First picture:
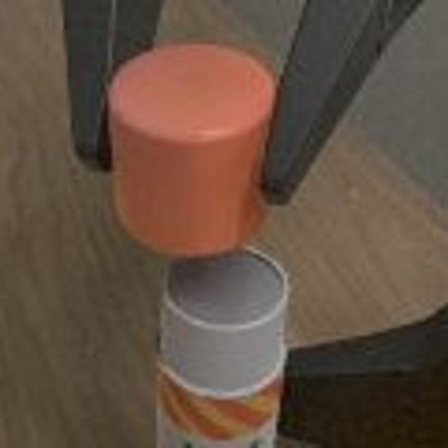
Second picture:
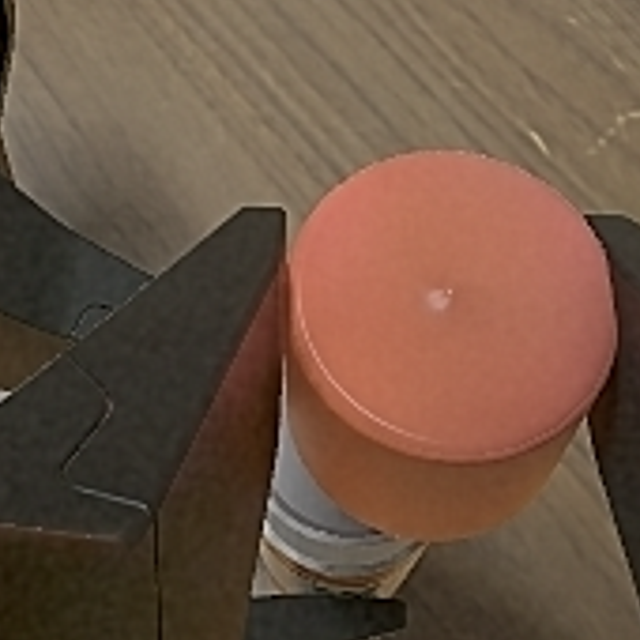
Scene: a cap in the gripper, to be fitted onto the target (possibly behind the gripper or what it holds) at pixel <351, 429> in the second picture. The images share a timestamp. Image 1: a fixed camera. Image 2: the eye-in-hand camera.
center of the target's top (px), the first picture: (224, 282)
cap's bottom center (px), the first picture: (193, 201)
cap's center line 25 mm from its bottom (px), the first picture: (191, 83)
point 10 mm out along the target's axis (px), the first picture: (226, 242)
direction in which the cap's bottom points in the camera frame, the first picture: [0.02, 0.72, 0.69]
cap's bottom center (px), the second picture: (426, 395)
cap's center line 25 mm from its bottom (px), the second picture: (452, 289)
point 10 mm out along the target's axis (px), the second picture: (355, 408)
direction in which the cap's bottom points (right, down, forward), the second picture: [-0.01, 0.54, 0.84]
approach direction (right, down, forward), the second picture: [-0.01, 0.46, 0.89]
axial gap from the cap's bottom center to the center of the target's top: 17.6 mm
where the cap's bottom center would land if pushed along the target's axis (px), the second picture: (411, 433)
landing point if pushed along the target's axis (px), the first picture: (191, 274)
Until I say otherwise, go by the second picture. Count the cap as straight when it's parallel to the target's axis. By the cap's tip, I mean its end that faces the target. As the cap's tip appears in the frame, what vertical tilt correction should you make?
Tip tilted up
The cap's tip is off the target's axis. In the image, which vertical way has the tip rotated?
Down
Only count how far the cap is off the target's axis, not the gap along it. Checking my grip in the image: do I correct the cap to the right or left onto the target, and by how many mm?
Left, 6.6 mm
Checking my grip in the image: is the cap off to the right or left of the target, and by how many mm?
Right, 6.6 mm
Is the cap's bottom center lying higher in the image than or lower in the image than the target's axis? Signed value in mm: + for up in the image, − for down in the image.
-0.4
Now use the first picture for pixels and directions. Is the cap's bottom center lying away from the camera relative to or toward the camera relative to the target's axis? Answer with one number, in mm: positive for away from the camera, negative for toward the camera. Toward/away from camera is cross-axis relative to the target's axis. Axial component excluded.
1.9
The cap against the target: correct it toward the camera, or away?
toward the camera
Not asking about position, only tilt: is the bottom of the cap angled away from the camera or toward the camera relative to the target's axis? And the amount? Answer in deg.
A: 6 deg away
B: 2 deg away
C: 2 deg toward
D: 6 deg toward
A
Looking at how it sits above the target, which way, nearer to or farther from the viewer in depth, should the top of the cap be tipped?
Away from the viewer
